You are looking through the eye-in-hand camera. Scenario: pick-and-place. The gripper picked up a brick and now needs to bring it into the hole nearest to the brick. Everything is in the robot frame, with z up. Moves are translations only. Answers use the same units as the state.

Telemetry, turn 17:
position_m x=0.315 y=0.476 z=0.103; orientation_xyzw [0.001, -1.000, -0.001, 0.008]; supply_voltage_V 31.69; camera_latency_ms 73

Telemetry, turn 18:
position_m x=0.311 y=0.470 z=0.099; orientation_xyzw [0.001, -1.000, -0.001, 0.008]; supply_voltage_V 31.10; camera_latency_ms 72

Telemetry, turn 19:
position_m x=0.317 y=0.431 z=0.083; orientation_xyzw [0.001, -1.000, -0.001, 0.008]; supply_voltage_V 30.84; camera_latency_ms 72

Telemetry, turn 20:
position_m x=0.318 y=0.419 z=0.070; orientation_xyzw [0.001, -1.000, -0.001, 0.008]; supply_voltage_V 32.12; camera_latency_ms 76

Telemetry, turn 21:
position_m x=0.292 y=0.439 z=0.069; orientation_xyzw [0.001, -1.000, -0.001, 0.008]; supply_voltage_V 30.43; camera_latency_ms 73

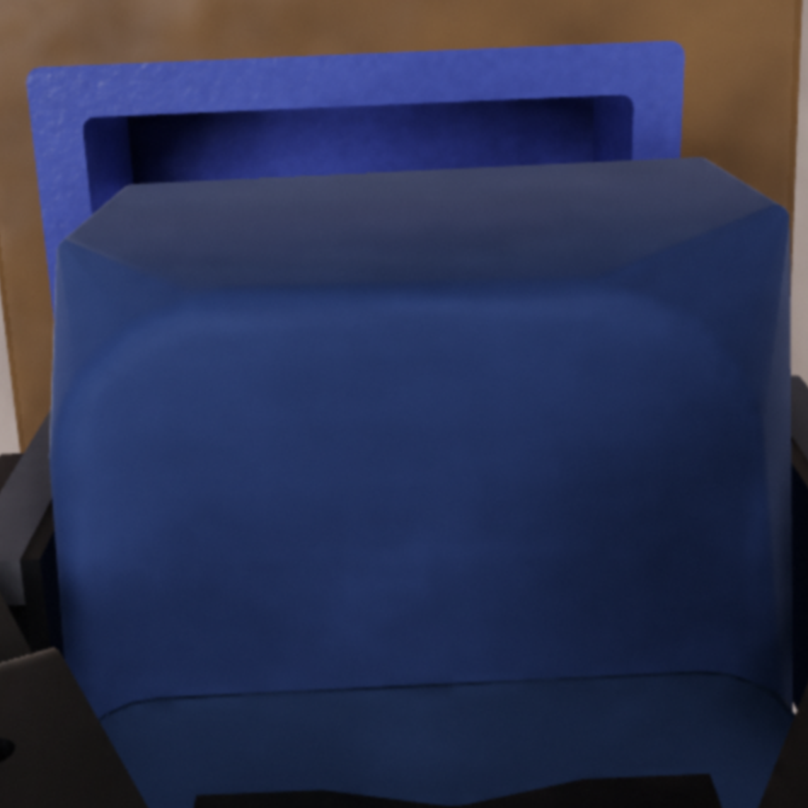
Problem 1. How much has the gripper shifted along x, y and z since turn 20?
x=-0.026 y=0.020 z=-0.001
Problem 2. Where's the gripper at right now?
x=0.292 y=0.439 z=0.069
